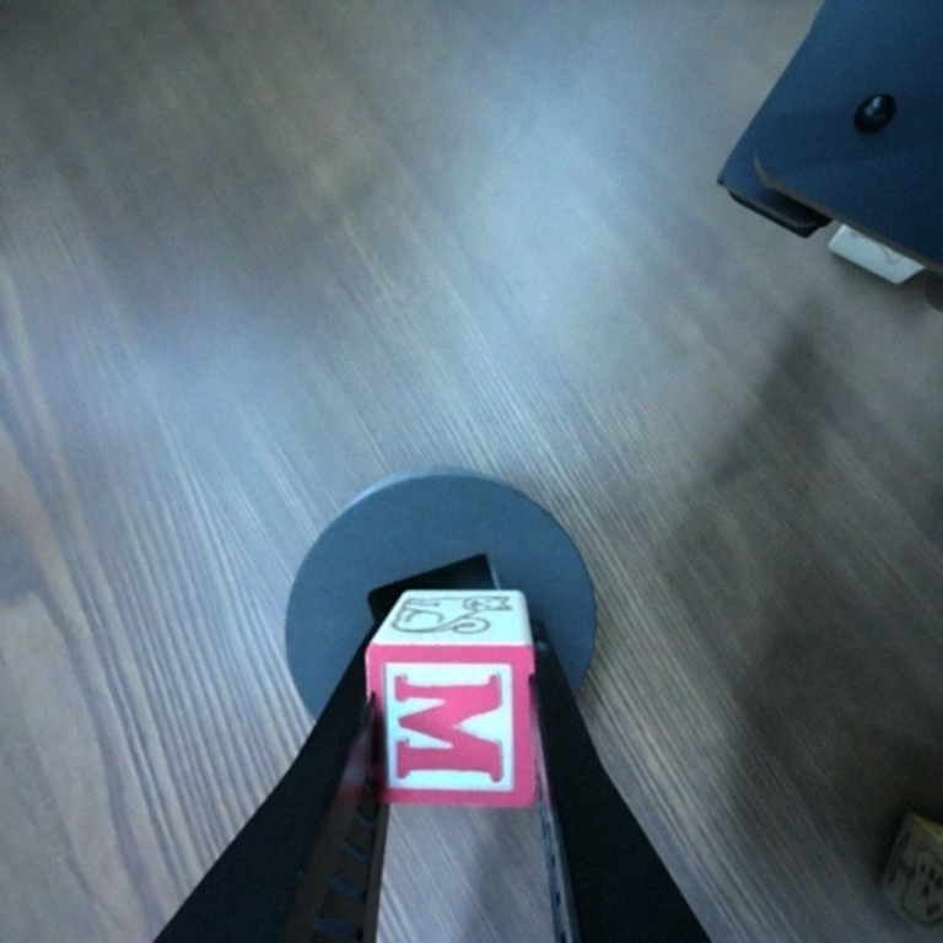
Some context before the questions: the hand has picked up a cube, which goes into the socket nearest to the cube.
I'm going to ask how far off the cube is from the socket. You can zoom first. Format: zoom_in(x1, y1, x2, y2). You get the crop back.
zoom_in(300, 500, 590, 790)
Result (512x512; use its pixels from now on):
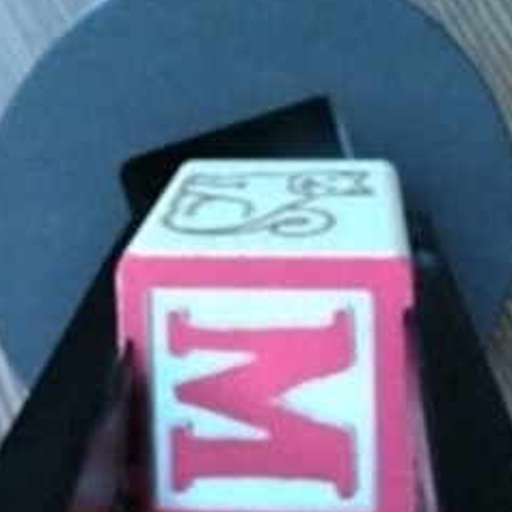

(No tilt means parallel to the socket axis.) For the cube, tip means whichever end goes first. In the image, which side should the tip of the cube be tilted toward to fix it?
Left

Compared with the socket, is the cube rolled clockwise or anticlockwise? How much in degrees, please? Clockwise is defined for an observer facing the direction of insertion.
Clockwise, 16 degrees

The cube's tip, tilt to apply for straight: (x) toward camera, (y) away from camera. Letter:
x

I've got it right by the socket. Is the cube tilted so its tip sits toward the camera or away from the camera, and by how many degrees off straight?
Tip away from the camera, 3°

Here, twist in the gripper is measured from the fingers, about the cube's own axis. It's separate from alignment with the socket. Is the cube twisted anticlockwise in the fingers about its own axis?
No

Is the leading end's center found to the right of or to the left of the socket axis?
Right

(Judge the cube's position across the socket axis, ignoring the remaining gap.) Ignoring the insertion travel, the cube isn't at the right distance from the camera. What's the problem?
It's too close to the camera.

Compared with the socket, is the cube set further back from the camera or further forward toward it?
Further forward

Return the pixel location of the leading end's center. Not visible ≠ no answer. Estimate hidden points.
(289,267)

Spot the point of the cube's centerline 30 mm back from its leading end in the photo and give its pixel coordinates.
(266,396)

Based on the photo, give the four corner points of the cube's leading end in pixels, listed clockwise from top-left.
(178,159), (397,159), (400,375), (184,372)

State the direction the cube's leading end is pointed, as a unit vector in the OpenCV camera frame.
[0.06, -0.05, 1.00]

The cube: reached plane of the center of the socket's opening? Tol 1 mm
No

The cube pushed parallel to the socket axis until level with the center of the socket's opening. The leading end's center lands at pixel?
(279,218)

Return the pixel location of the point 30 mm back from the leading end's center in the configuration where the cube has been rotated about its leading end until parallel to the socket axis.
(318,403)

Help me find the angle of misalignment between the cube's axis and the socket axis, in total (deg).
10 degrees
